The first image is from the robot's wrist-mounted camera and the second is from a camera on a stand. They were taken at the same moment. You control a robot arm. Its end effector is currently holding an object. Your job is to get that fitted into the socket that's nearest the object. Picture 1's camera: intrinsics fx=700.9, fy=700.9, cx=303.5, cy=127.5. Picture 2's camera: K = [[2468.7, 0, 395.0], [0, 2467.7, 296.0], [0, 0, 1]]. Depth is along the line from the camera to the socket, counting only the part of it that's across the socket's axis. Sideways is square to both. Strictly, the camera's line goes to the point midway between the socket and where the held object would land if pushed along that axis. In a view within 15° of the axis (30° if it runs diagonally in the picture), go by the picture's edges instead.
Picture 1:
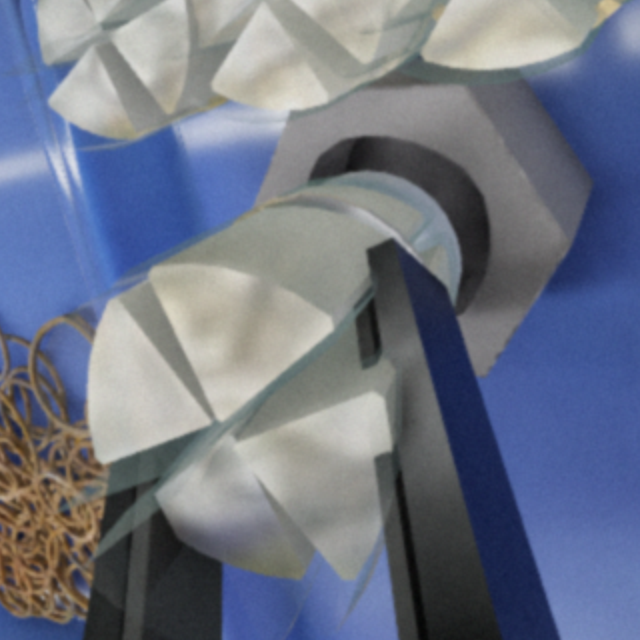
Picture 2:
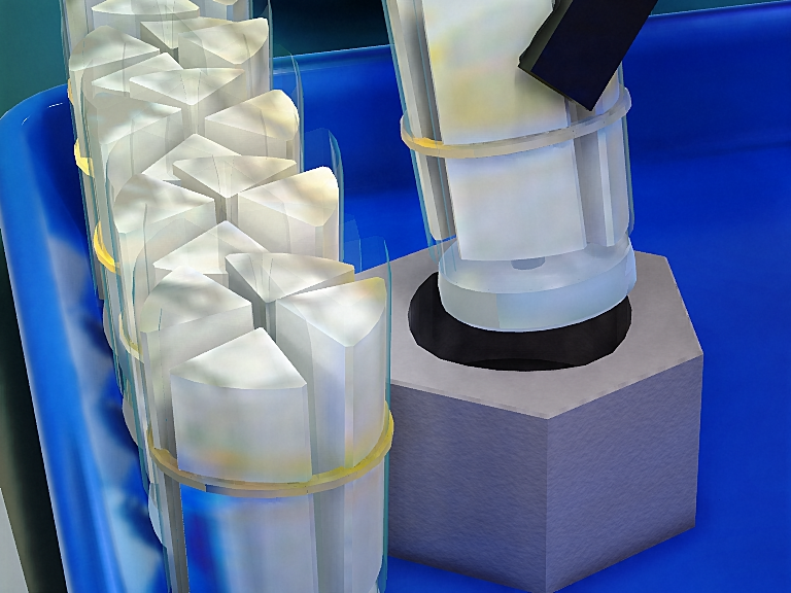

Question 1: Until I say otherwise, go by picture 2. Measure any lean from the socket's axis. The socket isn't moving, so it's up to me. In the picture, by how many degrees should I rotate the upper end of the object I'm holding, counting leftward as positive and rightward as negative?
-7.6°
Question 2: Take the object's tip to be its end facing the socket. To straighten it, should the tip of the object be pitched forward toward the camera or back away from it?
The tip should be pitched back away from the camera.
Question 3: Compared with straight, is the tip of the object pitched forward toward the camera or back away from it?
The tip is pitched forward toward the camera.
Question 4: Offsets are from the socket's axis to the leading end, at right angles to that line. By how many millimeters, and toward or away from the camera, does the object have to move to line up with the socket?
1.6 mm away from the camera.
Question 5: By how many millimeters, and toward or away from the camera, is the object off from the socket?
1.6 mm toward the camera.
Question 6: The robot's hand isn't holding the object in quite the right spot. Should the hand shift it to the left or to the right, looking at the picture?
It should shift it to the left.
